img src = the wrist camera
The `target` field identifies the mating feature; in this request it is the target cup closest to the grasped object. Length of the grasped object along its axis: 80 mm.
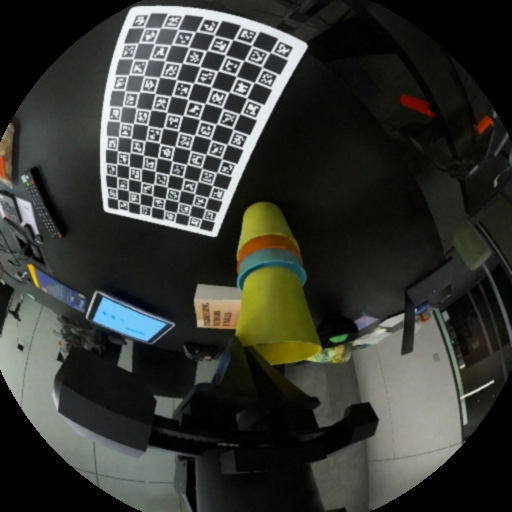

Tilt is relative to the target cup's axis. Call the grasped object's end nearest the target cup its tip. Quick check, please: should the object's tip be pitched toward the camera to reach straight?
Yes
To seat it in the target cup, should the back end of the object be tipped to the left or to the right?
right
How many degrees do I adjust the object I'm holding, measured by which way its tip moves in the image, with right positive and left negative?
-2°
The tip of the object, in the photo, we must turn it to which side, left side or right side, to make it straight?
left
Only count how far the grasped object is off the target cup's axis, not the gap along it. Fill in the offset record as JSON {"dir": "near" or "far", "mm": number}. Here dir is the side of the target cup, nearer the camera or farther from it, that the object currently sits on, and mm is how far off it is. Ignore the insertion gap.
{"dir": "near", "mm": 7}
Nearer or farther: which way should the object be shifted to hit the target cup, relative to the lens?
Farther
